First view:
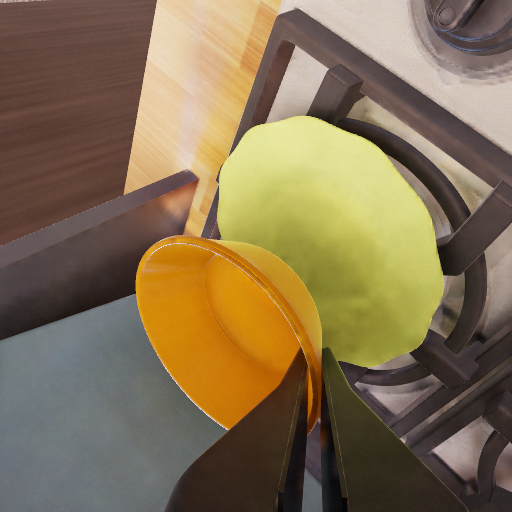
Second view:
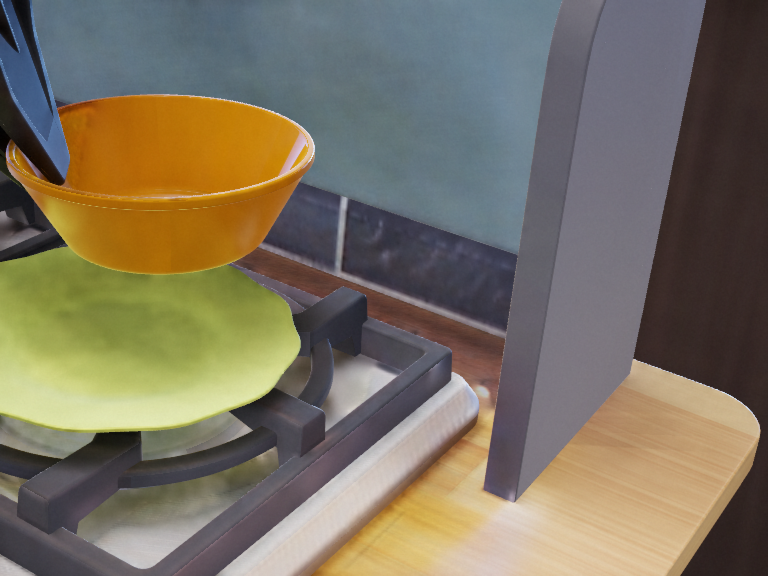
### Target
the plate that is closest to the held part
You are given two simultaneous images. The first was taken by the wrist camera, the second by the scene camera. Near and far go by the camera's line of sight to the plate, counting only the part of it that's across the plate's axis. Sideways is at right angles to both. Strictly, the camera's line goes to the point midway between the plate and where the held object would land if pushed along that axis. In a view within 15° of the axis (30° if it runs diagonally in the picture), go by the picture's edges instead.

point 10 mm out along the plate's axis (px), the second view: [127, 292]
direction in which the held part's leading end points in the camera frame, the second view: [-0.04, 0.90, 0.43]
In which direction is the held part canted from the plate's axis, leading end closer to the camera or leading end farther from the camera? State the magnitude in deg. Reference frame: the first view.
0.3° farther
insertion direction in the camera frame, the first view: [0.64, -0.40, 0.66]
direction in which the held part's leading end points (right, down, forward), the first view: [0.60, -0.44, 0.67]
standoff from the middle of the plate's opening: 20.7 mm
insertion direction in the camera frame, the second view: [-0.08, 0.88, 0.47]
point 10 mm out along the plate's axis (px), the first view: [293, 266]
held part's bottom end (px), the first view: [262, 307]
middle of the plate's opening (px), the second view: [128, 325]
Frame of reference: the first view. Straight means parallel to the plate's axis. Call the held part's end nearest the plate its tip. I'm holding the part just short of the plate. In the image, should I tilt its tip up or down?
Down
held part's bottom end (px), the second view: [166, 235]
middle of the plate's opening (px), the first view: [308, 255]
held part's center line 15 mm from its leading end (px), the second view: [164, 183]
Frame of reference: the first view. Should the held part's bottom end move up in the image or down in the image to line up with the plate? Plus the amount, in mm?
5.6 mm up
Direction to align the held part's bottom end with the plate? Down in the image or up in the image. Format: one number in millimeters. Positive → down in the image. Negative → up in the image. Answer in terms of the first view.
-5.6
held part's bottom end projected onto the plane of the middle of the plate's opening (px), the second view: [166, 302]
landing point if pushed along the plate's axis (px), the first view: [294, 283]
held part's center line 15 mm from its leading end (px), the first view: [237, 328]
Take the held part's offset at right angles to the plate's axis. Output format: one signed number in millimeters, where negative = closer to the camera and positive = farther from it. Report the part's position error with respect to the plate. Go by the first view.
15.2
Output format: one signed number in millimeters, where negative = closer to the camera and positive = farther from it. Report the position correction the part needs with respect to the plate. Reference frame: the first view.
-15.2
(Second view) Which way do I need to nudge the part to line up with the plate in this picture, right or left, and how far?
Left, 10.2 mm
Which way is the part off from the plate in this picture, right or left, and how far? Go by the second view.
Right, 10.2 mm
